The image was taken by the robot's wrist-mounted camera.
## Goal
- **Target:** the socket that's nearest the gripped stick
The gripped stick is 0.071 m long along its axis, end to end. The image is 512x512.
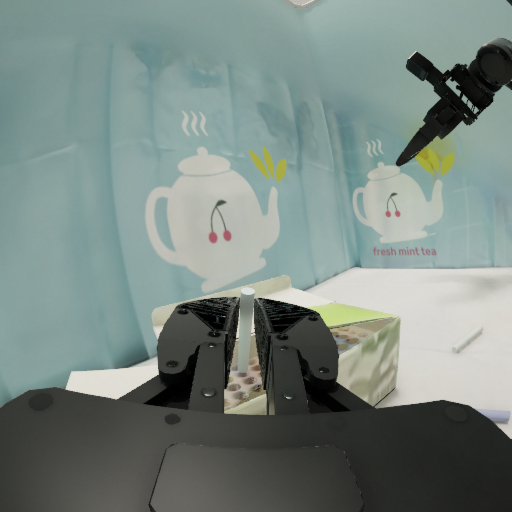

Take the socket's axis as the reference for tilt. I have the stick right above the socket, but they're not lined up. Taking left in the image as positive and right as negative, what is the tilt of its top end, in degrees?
-10°

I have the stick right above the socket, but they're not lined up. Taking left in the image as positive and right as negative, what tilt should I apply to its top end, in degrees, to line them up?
10°

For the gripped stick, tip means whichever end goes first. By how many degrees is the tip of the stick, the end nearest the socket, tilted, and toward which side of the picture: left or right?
10° to the left

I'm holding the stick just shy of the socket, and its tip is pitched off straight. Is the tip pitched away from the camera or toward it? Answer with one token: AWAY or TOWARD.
AWAY

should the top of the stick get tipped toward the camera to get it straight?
no
